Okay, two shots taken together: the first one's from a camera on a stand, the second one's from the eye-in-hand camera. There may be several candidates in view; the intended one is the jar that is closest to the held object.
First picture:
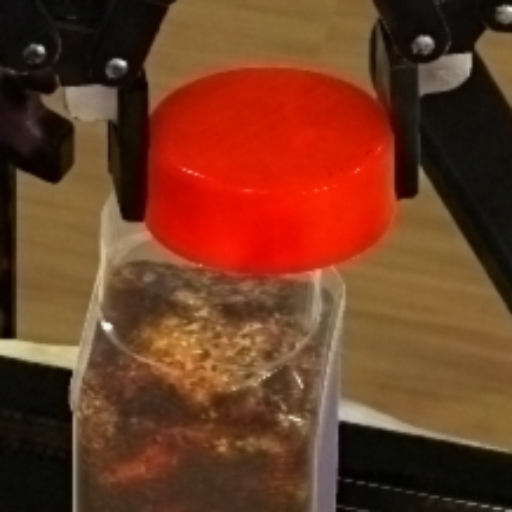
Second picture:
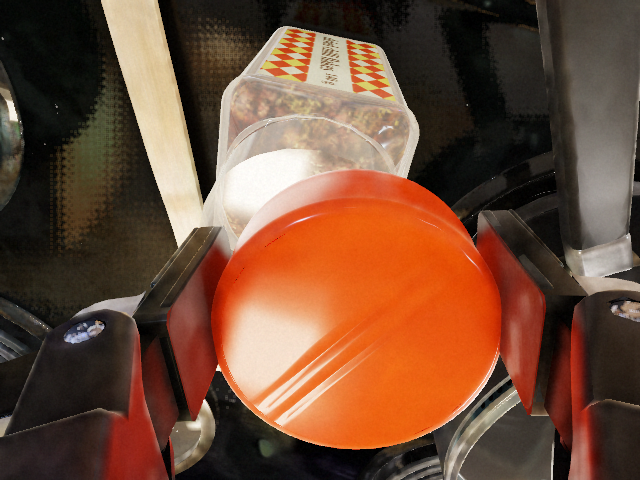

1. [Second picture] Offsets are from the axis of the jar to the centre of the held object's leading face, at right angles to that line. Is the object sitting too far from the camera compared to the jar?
Yes
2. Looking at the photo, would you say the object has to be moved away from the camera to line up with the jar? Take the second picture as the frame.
No
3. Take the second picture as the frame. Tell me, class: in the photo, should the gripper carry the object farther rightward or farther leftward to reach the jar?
It should carry it farther leftward.
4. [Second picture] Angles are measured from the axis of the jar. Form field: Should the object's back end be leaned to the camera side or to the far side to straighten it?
The back end should be leaned 11.4° to the far side.
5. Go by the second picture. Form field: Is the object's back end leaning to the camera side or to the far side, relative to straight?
The back end leans 11.4° to the camera side.
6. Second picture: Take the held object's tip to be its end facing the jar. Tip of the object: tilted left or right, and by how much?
Right by 1.7°
